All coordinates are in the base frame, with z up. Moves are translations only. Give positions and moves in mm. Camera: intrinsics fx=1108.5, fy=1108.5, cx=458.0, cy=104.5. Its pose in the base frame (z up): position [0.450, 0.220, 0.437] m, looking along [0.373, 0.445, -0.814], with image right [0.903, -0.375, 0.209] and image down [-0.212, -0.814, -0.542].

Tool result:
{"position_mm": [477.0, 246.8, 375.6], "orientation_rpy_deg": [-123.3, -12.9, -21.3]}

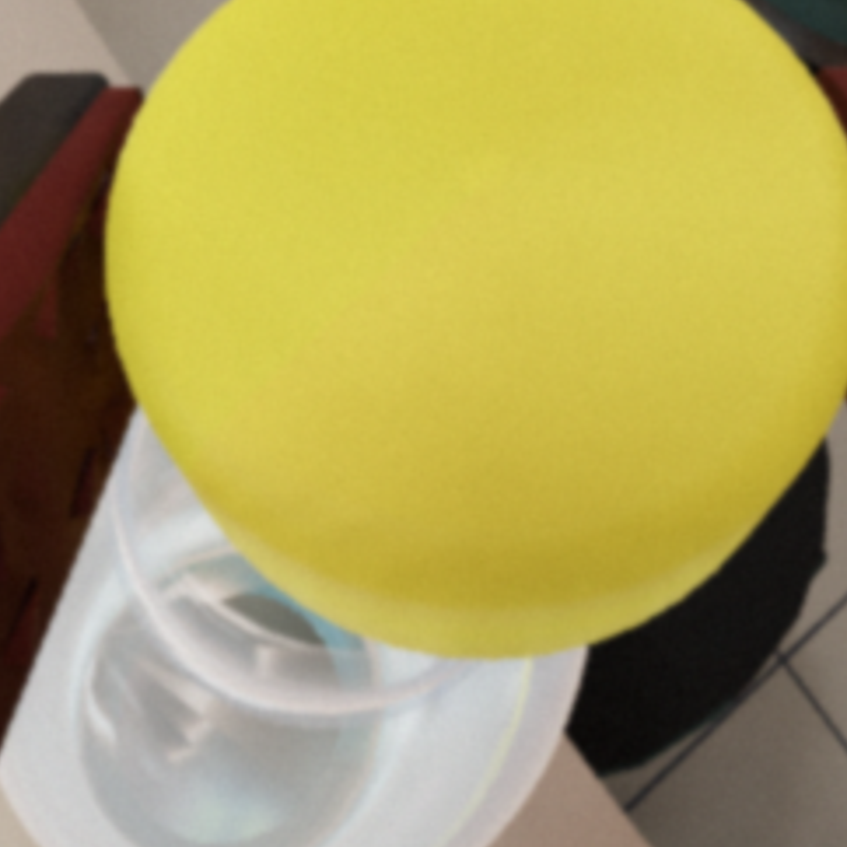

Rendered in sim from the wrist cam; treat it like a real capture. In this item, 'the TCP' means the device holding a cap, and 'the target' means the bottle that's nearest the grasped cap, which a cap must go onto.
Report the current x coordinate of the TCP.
477.0
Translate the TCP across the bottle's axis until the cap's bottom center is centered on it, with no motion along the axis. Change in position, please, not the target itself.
[-5.4, 0.5, 0.0]
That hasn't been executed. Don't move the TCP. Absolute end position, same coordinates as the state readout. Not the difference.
[477.0, 246.8, 375.6]
